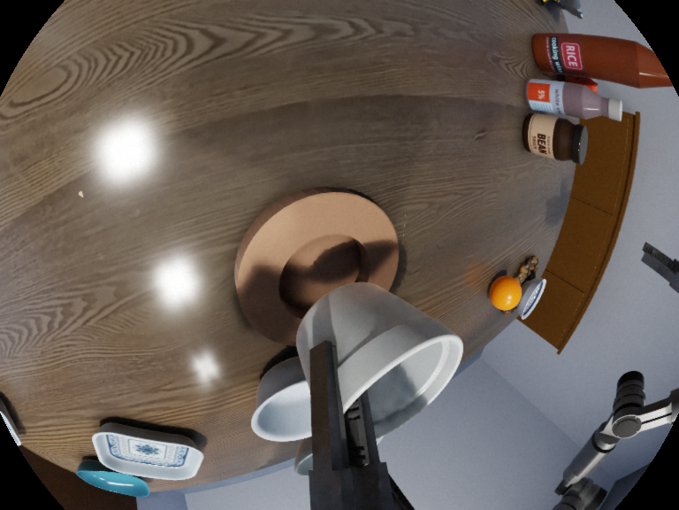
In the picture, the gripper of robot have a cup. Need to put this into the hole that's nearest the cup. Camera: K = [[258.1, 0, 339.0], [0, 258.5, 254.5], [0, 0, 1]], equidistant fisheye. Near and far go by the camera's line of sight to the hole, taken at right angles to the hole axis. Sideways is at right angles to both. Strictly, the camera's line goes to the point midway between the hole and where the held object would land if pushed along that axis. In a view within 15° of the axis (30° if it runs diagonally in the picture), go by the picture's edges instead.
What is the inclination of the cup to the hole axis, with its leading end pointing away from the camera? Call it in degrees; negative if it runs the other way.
0

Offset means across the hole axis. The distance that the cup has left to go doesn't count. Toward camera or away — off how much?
6 mm away from the camera.

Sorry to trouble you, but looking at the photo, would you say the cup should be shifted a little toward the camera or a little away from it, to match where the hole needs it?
toward
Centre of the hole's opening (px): (327, 281)
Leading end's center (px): (345, 326)
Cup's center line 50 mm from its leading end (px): (388, 379)
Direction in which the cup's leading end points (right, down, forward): [-0.46, -0.41, 0.79]
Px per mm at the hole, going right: 1.3
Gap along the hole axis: 41 mm
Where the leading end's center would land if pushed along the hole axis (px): (321, 293)
